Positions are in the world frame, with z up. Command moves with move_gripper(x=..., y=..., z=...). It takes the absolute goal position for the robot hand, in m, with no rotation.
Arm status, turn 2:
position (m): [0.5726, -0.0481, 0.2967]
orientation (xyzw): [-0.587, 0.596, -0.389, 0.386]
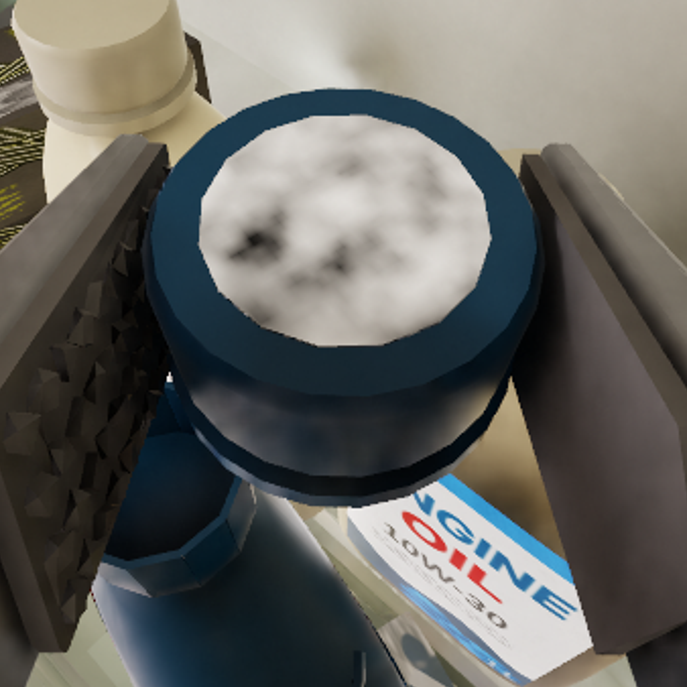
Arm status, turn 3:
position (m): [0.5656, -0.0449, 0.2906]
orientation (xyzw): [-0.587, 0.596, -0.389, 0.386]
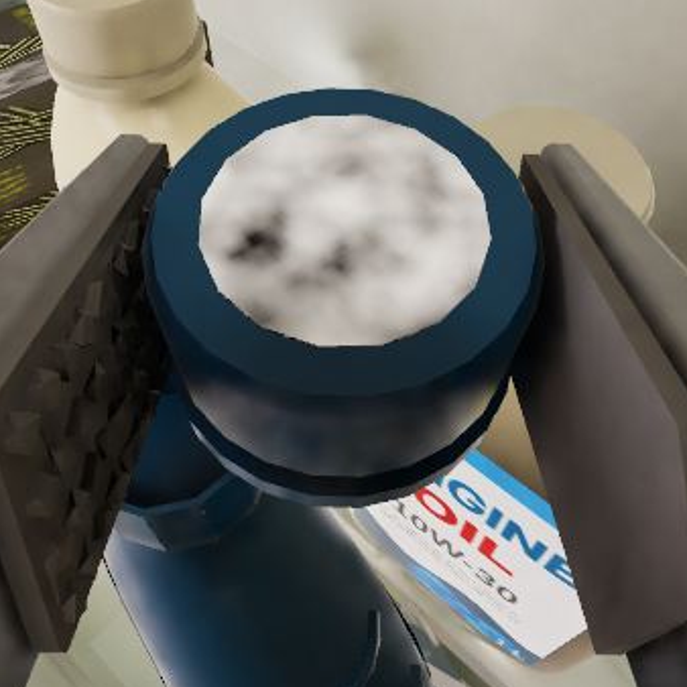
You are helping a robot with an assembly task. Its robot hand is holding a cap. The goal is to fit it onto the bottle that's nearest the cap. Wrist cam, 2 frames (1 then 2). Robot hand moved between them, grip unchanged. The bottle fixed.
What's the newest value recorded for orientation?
[-0.587, 0.596, -0.389, 0.386]
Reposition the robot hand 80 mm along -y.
move_gripper(x=0.5656, y=-0.1249, z=0.2906)
